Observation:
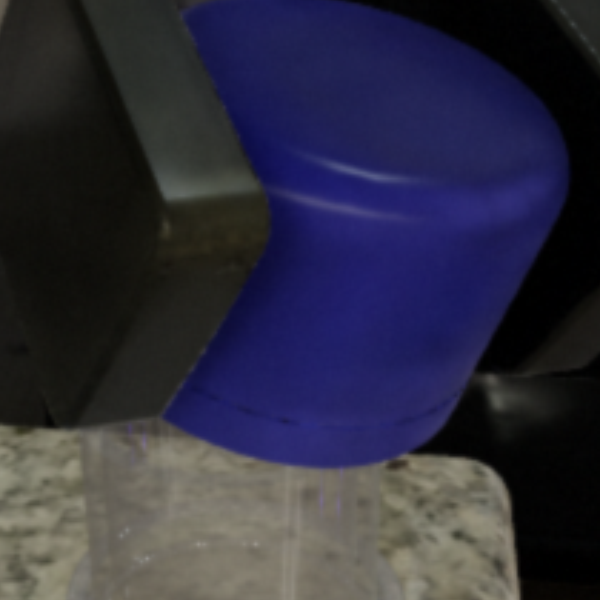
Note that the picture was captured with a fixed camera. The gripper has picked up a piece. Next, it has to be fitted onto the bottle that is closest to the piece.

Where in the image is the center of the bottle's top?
(226, 402)

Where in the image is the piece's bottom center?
(265, 331)

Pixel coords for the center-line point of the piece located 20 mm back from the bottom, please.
(348, 105)

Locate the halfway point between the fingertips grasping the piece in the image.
(416, 323)

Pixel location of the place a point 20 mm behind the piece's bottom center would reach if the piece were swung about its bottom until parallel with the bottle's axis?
(264, 79)

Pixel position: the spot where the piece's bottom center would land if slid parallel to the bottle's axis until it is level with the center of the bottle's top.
(265, 420)

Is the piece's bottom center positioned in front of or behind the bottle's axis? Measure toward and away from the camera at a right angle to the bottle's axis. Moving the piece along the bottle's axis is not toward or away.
in front

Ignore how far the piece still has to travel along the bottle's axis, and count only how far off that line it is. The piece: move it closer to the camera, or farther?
Farther

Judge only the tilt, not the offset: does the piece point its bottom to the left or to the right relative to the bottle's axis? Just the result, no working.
left

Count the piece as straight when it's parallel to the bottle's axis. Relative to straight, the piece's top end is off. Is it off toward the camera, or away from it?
toward
